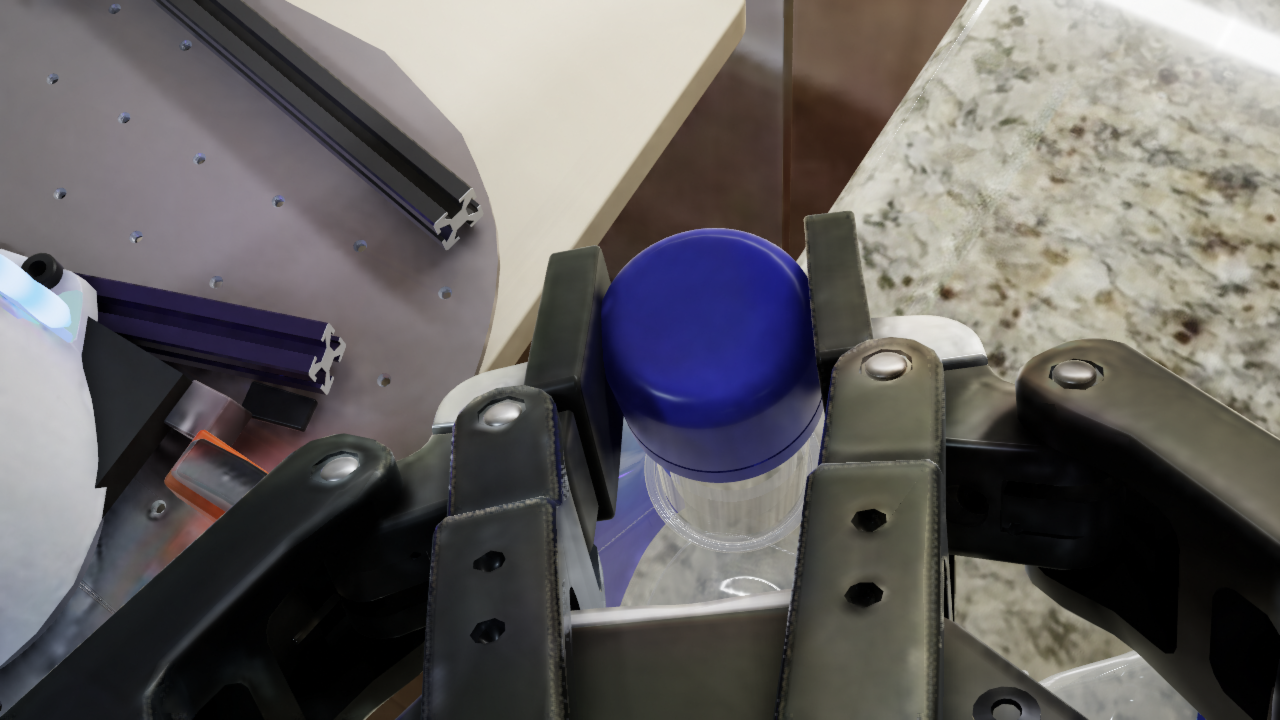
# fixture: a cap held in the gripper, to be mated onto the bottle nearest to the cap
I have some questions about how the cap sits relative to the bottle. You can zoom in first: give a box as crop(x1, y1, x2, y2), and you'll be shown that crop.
crop(550, 280, 920, 650)
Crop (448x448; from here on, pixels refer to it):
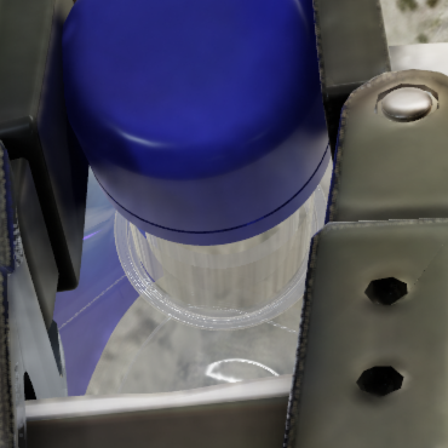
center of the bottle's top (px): (217, 174)
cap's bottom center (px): (210, 132)
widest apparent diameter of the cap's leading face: 248 px
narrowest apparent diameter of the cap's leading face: 217 px
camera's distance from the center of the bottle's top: 19.7 cm
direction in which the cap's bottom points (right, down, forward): [0.18, 0.47, 0.86]
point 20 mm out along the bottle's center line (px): (211, 116)
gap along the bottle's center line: 14.4 mm
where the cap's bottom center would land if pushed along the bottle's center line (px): (214, 173)
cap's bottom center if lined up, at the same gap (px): (213, 134)
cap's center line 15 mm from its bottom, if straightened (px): (205, 83)
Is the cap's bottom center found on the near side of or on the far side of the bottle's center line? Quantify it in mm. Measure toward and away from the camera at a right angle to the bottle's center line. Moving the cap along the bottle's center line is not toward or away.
far side, 0.3 mm
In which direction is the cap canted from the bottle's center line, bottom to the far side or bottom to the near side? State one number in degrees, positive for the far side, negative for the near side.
-6
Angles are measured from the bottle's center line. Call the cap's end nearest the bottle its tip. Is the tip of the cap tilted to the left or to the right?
The tip is tilted to the right.
